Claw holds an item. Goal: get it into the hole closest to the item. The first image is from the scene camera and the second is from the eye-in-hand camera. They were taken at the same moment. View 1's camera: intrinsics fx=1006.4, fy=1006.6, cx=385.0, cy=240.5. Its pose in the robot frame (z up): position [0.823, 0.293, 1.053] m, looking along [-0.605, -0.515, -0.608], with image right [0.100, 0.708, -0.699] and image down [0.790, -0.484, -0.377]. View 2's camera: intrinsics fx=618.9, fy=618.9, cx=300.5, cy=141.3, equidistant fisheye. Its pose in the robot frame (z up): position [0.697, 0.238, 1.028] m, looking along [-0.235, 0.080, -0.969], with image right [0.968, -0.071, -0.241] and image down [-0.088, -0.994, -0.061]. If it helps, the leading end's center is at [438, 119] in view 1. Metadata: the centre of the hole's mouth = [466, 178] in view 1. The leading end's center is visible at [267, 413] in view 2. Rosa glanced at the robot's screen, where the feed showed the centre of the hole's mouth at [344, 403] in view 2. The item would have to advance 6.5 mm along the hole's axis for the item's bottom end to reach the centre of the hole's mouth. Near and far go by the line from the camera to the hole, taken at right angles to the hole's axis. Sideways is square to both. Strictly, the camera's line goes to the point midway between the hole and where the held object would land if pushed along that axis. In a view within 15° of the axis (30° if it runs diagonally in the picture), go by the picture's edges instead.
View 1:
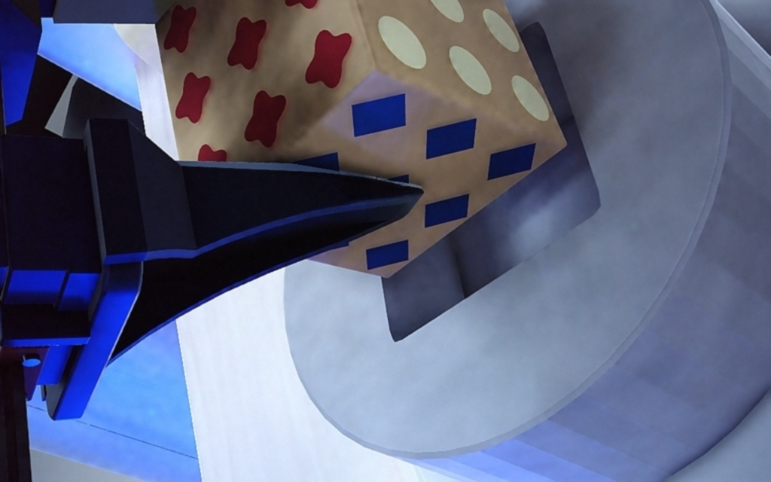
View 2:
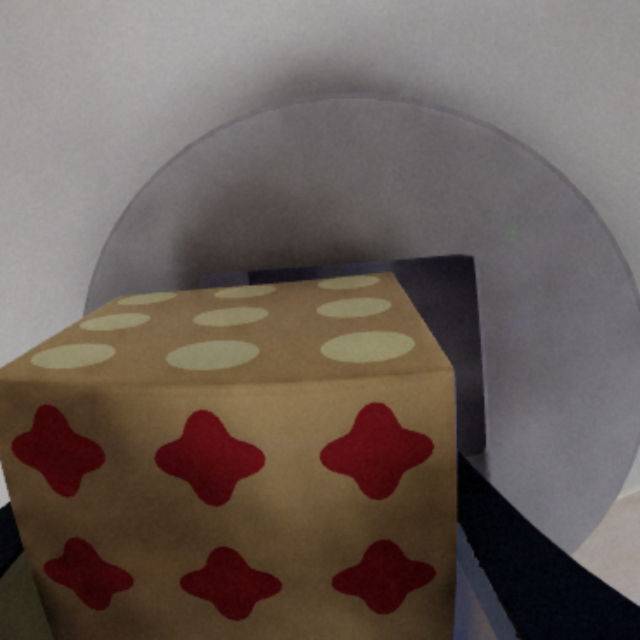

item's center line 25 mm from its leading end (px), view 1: [363, 90]
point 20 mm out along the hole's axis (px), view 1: [407, 140]
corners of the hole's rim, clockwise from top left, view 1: [361, 157], [538, 15], [606, 206], [392, 347]
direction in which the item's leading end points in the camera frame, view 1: [0.70, 0.18, 0.69]
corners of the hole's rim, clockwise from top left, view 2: [194, 274], [476, 249], [492, 515], [230, 518]
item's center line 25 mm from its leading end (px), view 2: [255, 469]
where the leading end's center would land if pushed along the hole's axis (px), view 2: [275, 403]
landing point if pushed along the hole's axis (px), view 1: [456, 131]
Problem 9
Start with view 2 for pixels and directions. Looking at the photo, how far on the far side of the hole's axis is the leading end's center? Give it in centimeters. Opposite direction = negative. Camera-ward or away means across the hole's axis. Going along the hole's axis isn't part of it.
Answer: +0.89
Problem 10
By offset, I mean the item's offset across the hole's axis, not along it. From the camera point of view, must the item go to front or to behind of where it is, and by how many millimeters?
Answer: To front, 8.9 mm
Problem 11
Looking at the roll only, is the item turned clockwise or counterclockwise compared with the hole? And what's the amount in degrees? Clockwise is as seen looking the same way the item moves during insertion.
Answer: clockwise, 0.9°
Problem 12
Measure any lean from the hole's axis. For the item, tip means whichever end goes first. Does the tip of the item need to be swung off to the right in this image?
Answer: Yes.
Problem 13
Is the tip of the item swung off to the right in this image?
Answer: No.
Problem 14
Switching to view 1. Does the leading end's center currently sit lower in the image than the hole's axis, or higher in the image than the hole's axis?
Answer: higher
